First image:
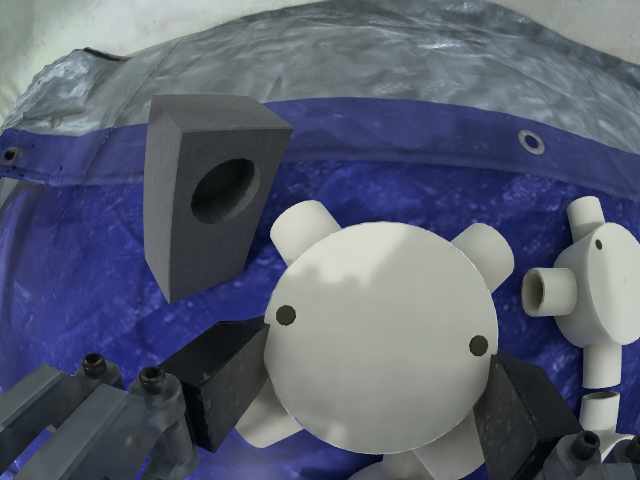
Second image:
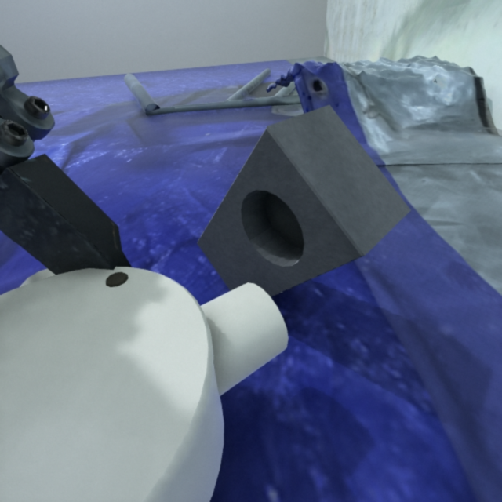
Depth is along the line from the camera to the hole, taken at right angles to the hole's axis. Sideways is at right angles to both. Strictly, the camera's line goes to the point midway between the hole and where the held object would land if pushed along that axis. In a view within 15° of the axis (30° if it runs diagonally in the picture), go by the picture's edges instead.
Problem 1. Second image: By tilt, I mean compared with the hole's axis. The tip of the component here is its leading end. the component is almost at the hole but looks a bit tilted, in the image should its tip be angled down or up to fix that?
its tip should be angled up.
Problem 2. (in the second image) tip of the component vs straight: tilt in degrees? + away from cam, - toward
-3°
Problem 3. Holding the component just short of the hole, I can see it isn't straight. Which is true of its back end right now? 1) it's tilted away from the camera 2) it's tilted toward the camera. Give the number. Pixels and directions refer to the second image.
1
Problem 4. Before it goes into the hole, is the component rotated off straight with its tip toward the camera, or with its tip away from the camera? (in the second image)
It's rotated with its tip toward the camera.
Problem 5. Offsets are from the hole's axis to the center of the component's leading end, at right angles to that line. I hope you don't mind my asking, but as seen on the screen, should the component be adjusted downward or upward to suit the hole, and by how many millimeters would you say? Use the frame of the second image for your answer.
Upward, 22.3 mm
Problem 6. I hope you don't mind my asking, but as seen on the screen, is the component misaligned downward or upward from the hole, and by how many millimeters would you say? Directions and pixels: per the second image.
Downward, 22.3 mm
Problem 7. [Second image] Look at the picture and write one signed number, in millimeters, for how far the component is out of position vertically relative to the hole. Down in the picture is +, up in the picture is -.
+22.3 mm
